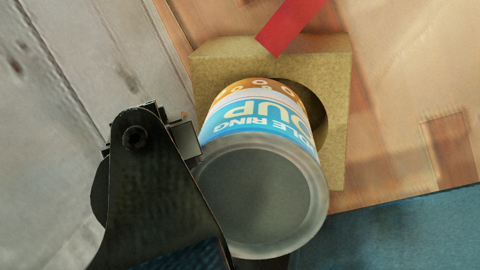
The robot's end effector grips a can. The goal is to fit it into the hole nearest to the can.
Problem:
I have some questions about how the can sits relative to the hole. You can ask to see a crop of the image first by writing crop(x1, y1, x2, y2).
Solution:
crop(180, 40, 400, 260)
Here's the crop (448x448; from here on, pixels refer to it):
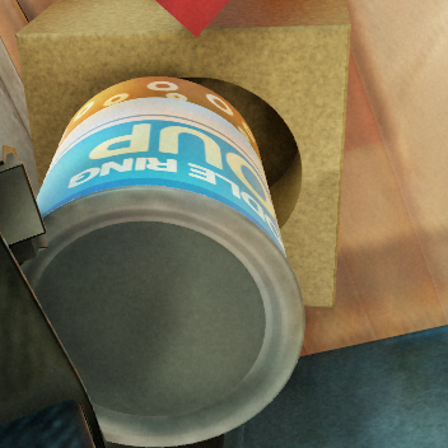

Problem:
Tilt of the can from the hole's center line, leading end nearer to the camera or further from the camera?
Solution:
further

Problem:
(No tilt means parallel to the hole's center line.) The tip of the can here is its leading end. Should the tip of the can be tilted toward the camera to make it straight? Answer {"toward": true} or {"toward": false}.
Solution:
{"toward": true}

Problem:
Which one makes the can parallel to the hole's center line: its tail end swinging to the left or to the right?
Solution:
left

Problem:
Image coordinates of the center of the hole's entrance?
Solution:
(197, 174)

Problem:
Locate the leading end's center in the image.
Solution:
(157, 175)

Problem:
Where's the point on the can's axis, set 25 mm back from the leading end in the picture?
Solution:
(154, 211)

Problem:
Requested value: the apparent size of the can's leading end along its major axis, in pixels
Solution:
205 px

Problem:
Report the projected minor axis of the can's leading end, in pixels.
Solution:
187 px

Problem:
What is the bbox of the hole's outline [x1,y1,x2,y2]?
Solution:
[100, 77, 302, 259]

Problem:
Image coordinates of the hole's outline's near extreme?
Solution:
(230, 82)

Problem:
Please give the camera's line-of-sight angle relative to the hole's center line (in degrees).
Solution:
27.3 deg

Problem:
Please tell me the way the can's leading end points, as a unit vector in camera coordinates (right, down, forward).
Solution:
[0.07, -0.42, 0.90]

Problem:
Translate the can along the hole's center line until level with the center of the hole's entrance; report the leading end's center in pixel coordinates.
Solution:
(162, 161)
